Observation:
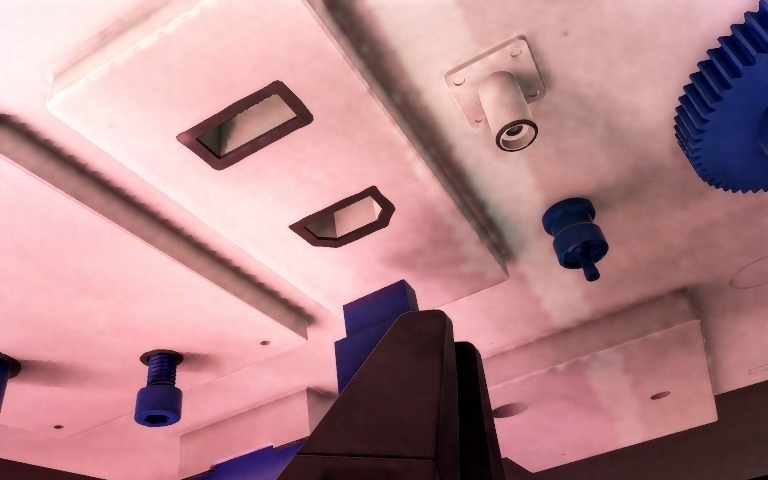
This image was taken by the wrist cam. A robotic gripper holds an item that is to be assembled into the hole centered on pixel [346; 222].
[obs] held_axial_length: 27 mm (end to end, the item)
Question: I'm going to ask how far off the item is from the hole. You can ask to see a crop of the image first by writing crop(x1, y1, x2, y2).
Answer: crop(270, 160, 480, 370)
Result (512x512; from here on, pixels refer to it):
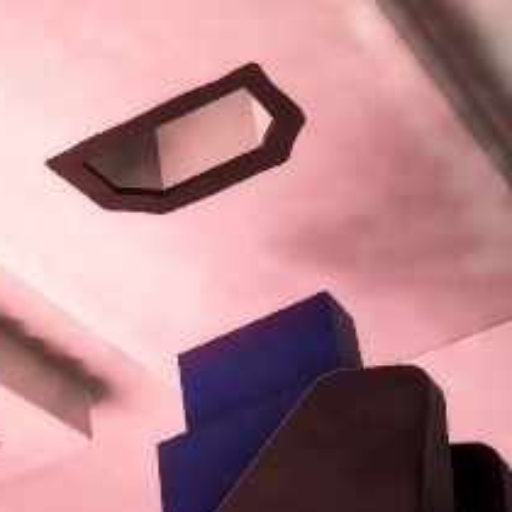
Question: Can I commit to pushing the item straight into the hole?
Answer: No. Swing the item's back end 4.9 degrees farther from the camera, pivoting on its leading end. Move the item 5.1 mm left and 12.3 mm closer to the camera. Then slide it straight in.
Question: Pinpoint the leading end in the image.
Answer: (270, 341)
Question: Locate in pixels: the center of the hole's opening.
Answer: (187, 151)
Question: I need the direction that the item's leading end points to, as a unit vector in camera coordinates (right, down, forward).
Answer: [-0.13, -0.75, 0.65]
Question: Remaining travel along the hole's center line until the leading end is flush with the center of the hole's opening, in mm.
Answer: 15.6 mm
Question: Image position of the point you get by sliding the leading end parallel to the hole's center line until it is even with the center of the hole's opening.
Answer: (248, 214)
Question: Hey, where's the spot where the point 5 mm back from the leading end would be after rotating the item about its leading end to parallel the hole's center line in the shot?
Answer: (277, 385)
